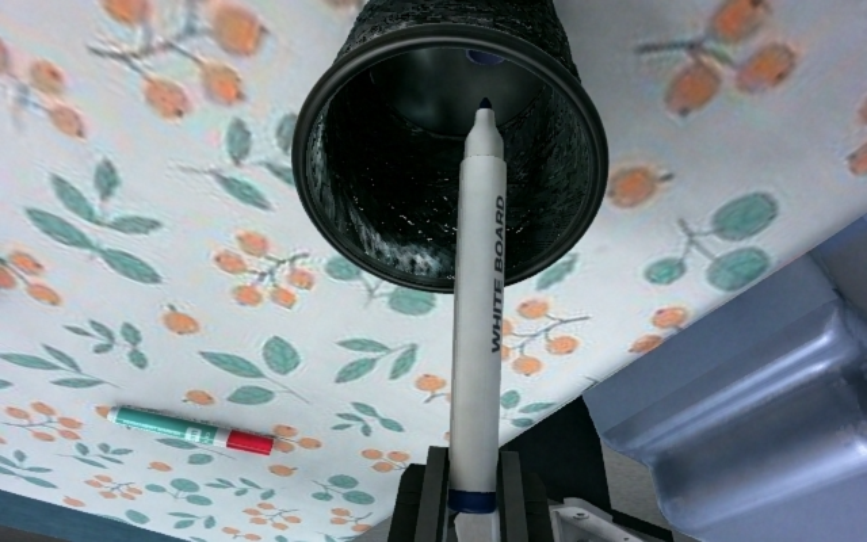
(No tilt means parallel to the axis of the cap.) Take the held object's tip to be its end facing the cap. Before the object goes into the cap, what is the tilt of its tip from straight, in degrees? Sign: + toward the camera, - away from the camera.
-3°

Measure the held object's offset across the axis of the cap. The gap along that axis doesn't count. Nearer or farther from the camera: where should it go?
farther
